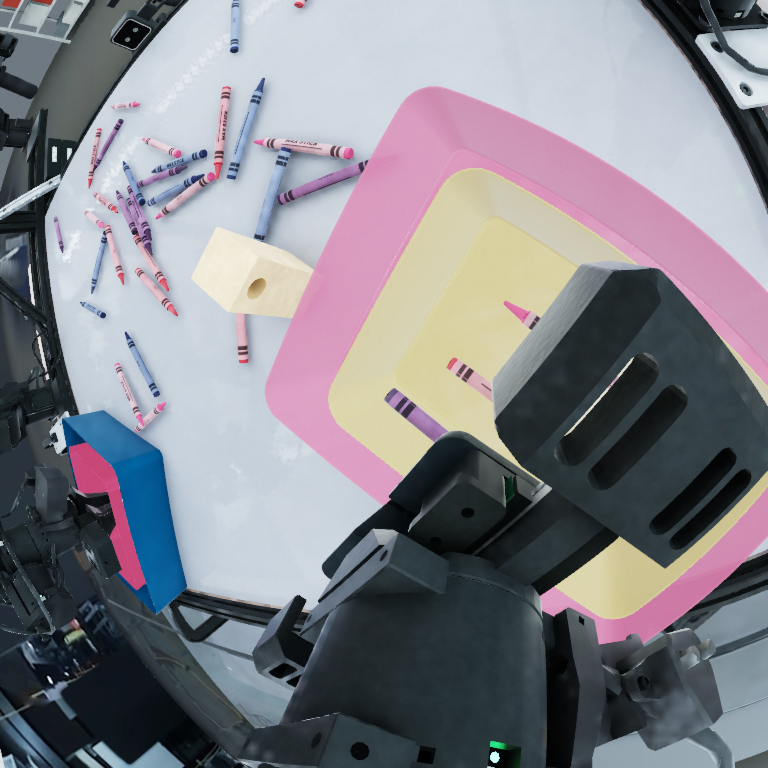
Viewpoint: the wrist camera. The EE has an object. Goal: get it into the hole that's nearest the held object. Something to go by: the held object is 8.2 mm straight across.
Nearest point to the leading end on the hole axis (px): [387, 392]
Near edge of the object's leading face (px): [387, 393]
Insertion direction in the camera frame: [-0.77, -0.61, 0.21]
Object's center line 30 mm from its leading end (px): [438, 434]
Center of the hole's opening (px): [256, 288]
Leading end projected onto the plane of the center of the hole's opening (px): [259, 291]
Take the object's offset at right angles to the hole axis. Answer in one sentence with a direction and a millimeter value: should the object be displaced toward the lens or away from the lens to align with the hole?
It should be displaced 3.5 mm toward the lens.
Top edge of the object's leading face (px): [394, 387]
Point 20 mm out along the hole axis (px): [280, 307]
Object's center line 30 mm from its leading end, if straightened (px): [439, 433]
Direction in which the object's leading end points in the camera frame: [-0.76, -0.63, 0.16]
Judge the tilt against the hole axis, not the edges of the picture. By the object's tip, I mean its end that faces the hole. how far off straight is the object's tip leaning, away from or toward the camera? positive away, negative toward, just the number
-3°
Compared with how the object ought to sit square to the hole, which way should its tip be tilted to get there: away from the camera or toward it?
Away from the camera
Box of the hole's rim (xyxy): [247, 278, 266, 299]
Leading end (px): [388, 393]
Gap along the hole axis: 92.6 mm
